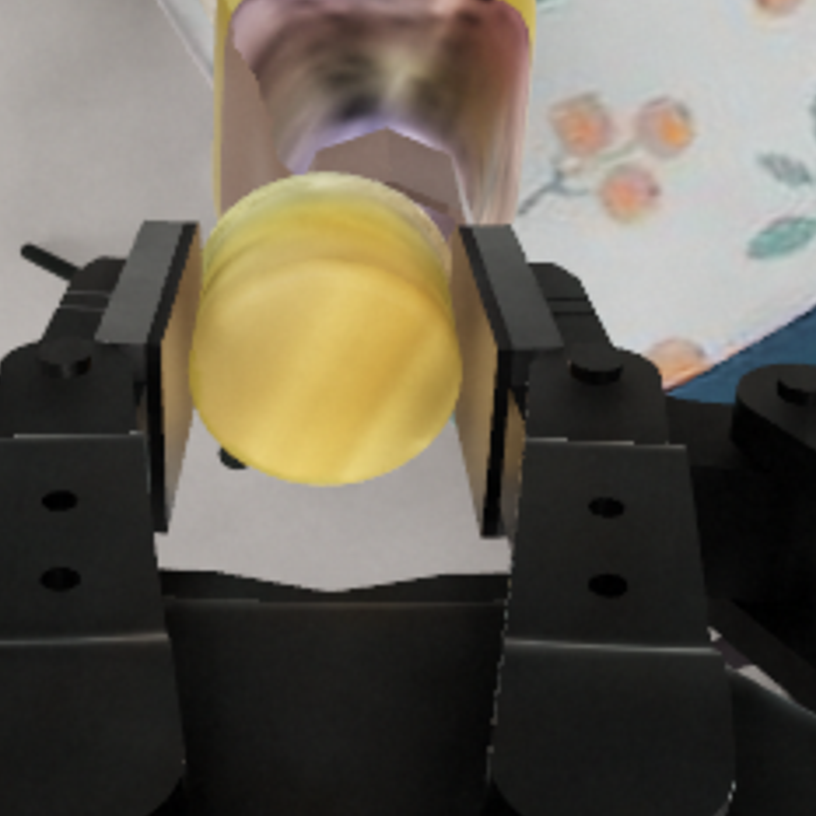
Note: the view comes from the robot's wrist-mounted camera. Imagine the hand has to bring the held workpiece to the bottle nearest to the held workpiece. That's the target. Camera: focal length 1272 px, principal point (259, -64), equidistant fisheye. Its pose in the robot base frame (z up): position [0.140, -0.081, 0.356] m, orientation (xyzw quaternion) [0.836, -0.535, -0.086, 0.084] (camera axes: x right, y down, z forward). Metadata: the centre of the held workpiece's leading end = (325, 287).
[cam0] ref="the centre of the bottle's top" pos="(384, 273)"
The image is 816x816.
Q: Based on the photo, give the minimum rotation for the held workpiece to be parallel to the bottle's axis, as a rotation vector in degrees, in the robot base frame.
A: [-1, 1, 0]
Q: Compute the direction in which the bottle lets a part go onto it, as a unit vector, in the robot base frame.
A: [0.00, 0.00, -1.00]
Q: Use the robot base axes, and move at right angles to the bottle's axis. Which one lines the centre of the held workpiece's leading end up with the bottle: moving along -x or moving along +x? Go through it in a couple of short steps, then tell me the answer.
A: Move right ≈ 7.7 mm, along [0.47, -0.88, 0.00]
Move farther from the camera ≈ 2.1 mm, along [-0.88, -0.47, 0.00]
x: 7.7 × 0.47 + 2.1 × -0.88 = 1.8 mm
=> +x
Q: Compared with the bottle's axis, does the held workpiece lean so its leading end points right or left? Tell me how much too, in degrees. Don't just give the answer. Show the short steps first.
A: Leading end at (325, 287)
20 mm back along its center line: (325, 376)
If it were straight, that would be at (324, 373)
The difference has a component of 1.3 px right
At about 8.94 px/mm, that's 1.3 / 8.94 = 0.1 mm
Its tail end leans asin(0.1 / 20) = 0° that way
=> 0 deg
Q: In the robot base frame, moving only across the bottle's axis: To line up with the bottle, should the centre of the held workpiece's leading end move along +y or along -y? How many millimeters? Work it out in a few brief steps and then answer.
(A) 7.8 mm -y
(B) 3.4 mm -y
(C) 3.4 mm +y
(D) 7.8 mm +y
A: Move right ≈ 7.7 mm, along [0.47, -0.88, 0.00]
Move farther from the camera ≈ 2.1 mm, along [-0.88, -0.47, 0.00]
y: 7.7 × -0.88 + 2.1 × -0.47 = -7.8 mm
=> A
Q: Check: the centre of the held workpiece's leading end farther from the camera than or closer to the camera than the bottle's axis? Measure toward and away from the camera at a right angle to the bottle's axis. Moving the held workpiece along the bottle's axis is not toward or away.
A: closer
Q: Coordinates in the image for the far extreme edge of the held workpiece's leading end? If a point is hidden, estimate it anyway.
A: (329, 392)
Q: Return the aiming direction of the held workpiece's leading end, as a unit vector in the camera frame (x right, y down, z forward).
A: [0.04, -0.25, 0.97]
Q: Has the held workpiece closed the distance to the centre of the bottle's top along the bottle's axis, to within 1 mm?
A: no
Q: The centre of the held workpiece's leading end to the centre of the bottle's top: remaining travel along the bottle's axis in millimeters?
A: 7.1 mm
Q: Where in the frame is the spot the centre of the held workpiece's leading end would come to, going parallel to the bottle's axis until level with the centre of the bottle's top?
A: (325, 261)
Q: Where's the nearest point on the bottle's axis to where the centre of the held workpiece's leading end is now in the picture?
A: (386, 299)
